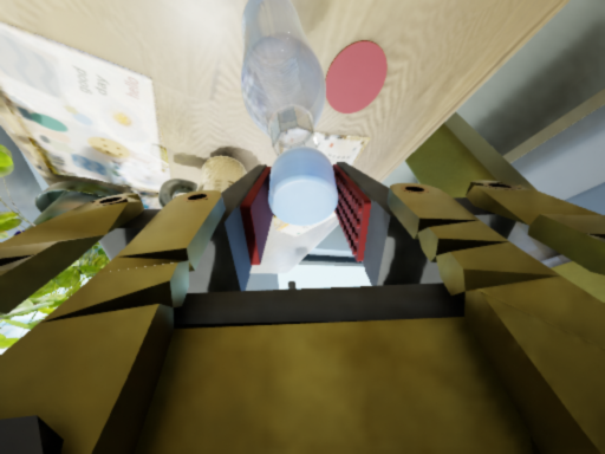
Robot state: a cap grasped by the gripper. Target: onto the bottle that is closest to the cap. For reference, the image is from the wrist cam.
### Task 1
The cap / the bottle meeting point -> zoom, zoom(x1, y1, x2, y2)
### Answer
zoom(220, 110, 360, 250)
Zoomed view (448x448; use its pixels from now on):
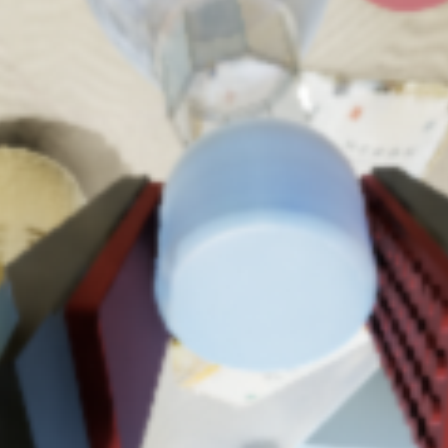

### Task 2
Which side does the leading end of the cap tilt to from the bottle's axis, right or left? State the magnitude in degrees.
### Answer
Right, 5°

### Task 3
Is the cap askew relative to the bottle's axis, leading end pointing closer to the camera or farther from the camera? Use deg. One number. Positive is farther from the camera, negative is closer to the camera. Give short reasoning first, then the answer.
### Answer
If it were straight, the cap would be seen about 44° from end-on
It's seen about 36° from end-on
Its tail end leans 44 - 36 = 8° closer to the camera, so its leading end points farther from the camera
Answer: 8

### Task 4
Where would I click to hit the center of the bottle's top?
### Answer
x=241, y=118

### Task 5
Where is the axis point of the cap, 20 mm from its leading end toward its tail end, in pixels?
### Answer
x=266, y=294

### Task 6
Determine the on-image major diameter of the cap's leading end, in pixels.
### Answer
199 px

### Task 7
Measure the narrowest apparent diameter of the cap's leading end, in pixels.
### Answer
168 px

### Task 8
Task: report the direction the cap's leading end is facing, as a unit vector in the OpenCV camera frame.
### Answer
[-0.04, -0.77, 0.63]

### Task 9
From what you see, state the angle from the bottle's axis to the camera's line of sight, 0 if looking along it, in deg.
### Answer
37°

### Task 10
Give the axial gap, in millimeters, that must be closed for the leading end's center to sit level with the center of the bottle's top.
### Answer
22.6 mm

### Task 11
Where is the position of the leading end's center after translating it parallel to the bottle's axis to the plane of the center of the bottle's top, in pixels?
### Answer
x=243, y=119

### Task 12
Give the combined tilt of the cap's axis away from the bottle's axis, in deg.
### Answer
10°
